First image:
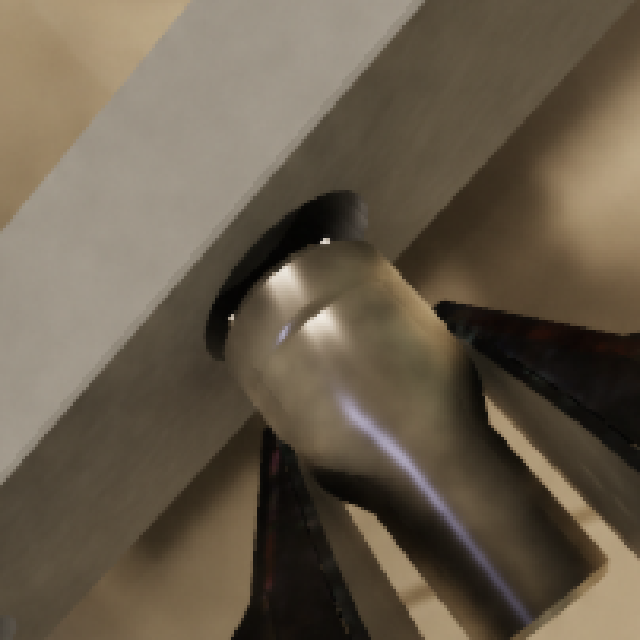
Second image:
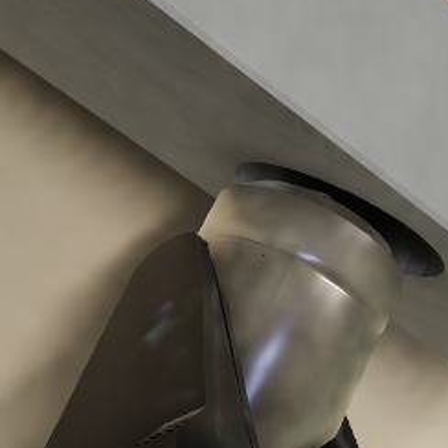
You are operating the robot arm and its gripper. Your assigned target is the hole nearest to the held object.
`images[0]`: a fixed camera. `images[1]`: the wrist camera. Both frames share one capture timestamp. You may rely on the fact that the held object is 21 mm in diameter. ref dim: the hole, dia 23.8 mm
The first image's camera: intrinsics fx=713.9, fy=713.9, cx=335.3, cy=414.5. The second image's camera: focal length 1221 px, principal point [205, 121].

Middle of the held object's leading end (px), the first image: [295, 302]
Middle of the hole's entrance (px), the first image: [289, 282]
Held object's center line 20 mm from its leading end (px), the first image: [405, 436]
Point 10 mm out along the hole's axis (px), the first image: [351, 342]
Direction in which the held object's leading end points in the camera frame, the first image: [-0.58, -0.74, 0.34]
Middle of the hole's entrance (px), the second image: [337, 221]
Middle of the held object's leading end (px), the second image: [316, 228]
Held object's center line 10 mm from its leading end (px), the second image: [274, 311]
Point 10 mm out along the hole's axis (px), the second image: [295, 307]
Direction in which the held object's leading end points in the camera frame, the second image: [0.45, -0.79, 0.41]
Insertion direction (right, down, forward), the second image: [0.45, -0.85, 0.27]
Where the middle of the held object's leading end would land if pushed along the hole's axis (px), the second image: [322, 214]
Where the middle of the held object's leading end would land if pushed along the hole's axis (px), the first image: [285, 292]
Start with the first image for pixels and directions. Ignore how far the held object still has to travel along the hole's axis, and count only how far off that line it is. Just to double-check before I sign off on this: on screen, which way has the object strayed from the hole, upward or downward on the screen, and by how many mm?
Downward, 1.2 mm
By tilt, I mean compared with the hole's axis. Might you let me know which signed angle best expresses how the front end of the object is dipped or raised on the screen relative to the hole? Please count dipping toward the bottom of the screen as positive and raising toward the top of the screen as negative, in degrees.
-6°
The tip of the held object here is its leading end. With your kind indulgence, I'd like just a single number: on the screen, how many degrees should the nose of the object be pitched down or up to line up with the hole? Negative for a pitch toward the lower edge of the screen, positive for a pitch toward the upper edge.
-6°
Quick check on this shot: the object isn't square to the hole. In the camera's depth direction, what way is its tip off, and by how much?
Away from the camera, 7°
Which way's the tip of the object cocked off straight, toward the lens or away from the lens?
Away
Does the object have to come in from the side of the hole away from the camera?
Yes
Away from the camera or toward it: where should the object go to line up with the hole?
Toward it
